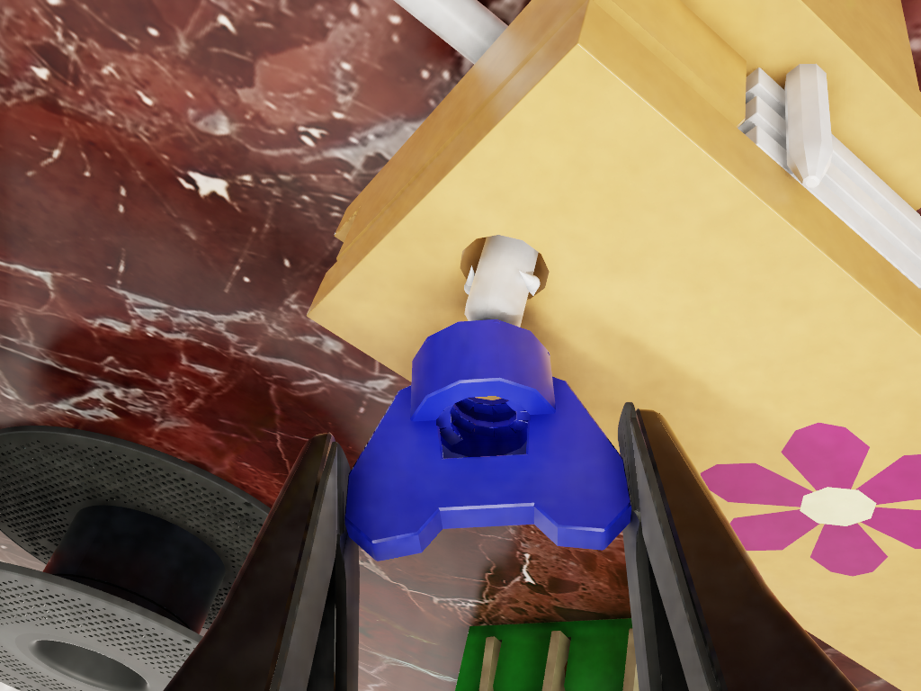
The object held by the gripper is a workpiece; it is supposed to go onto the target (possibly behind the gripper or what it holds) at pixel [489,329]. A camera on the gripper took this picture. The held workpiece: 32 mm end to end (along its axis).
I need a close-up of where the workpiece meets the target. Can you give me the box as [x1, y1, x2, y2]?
[340, 280, 630, 570]
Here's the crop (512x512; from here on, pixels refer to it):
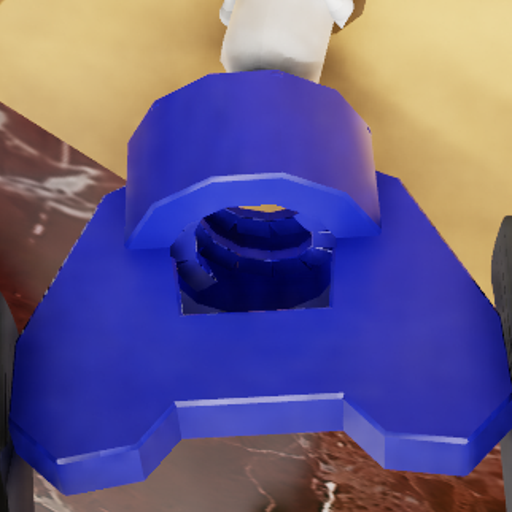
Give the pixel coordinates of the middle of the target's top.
(264, 87)
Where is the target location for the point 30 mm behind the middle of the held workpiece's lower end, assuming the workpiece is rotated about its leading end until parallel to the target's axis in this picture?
(168, 450)
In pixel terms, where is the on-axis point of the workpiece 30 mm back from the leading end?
(262, 447)
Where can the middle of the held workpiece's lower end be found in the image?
(250, 152)
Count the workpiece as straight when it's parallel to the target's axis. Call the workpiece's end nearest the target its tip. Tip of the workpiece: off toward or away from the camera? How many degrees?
Away, 5°
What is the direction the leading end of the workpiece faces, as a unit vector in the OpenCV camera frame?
[-0.01, -0.72, 0.70]
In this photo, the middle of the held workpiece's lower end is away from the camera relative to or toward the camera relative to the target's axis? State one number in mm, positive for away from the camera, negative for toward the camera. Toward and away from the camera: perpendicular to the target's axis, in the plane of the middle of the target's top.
5
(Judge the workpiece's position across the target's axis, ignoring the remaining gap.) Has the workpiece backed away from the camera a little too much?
Yes
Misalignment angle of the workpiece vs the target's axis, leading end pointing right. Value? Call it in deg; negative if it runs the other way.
-13
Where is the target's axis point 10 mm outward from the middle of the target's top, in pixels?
(239, 174)
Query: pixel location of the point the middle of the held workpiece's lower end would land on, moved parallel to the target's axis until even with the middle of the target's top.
(258, 121)
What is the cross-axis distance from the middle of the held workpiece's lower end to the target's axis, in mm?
5 mm
